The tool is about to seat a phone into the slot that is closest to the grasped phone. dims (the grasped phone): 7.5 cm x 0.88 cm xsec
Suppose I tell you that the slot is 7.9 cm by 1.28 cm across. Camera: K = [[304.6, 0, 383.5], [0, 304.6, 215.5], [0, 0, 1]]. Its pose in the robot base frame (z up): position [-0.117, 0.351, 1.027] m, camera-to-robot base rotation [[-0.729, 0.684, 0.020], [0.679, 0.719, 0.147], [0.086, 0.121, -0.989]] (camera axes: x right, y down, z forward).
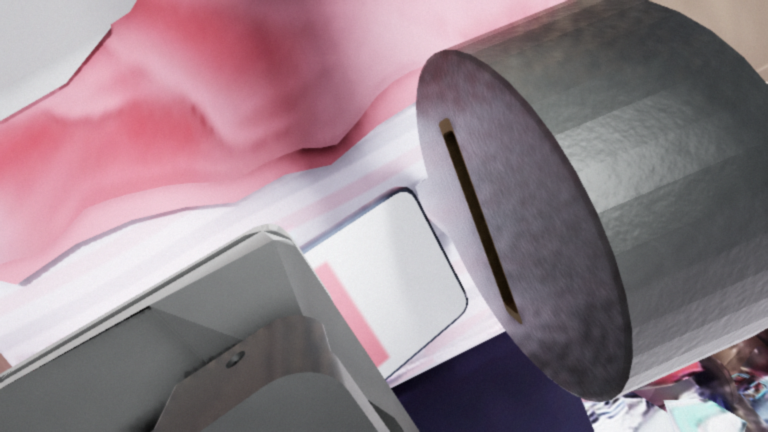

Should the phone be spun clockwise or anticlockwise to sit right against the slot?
anticlockwise

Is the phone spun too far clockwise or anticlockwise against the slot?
clockwise

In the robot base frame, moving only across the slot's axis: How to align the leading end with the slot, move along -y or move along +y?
-y

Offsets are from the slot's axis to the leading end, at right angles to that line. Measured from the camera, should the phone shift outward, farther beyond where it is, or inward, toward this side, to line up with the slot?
Inward

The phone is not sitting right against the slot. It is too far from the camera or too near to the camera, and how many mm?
Too far from the camera, by 27.8 mm.

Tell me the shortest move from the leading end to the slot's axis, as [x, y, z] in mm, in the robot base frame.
[-3.4, -9.1, 26.1]

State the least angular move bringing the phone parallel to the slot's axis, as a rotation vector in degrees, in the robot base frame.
[5, 14, -9]

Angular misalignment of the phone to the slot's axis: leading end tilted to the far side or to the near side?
far side

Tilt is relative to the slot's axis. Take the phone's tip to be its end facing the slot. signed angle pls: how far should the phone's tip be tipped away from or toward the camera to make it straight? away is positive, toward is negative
-12°

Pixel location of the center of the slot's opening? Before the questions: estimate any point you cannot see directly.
x=480, y=224

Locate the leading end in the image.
x=439, y=246

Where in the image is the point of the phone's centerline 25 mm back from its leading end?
x=399, y=275

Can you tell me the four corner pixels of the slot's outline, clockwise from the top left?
x=442, y=134, x=452, y=129, x=519, y=316, x=504, y=303

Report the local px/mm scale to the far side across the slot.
0.8

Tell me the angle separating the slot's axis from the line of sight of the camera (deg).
72

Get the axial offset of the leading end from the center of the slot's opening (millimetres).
14.3

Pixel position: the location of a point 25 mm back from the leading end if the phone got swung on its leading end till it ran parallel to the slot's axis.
x=393, y=265

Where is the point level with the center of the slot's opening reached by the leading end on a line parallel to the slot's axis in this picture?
x=466, y=234
